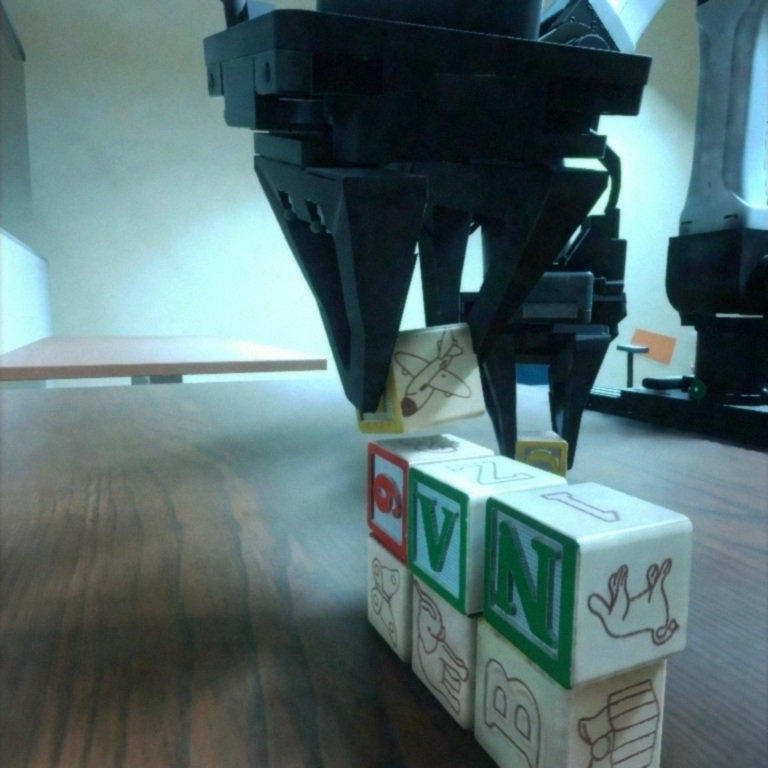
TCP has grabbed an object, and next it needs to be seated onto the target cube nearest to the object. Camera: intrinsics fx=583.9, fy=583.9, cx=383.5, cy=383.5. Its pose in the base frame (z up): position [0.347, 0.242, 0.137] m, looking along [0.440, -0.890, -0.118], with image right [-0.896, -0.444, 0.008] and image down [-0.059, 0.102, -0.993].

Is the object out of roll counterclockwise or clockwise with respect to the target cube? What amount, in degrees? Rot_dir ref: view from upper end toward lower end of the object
4° counterclockwise

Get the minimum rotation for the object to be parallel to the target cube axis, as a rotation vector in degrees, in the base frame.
[-1, -12, 0]

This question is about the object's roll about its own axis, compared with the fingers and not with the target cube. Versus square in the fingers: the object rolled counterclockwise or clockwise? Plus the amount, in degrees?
1° counterclockwise

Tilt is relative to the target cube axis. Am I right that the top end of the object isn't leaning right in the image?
Yes

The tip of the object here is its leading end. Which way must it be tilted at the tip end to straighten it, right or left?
left

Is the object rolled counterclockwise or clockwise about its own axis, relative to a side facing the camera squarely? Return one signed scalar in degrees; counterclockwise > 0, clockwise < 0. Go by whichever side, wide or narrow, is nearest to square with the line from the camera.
31

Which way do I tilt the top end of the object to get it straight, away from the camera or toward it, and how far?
Toward the camera, 6 degrees

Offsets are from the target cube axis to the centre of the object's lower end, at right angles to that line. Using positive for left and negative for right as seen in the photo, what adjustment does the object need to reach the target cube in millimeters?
-2.8 mm

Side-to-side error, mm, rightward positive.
-2.8 mm

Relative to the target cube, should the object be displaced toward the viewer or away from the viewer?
Toward the viewer

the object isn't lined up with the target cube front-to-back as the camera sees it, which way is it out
back, away from the camera

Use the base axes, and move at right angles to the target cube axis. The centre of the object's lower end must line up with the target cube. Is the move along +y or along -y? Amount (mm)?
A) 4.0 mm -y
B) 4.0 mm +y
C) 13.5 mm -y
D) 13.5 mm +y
B

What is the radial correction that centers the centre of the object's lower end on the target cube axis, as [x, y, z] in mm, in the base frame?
[-4.7, 4.0, 0.0]

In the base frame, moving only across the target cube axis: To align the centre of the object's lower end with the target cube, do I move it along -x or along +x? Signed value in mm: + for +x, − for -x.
-4.7

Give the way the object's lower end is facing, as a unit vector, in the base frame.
[-0.20, 0.02, -0.98]

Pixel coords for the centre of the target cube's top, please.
(429, 444)

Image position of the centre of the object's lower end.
(420, 425)

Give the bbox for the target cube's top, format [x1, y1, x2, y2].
[367, 432, 496, 460]

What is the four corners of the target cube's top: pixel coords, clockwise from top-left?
(367, 439), (447, 432), (496, 450), (406, 460)

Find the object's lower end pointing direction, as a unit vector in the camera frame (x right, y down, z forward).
[0.16, 0.99, 0.01]

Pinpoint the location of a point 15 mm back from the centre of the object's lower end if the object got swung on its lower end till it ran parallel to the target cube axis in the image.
(421, 378)

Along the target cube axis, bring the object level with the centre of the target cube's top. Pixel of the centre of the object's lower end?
(420, 440)
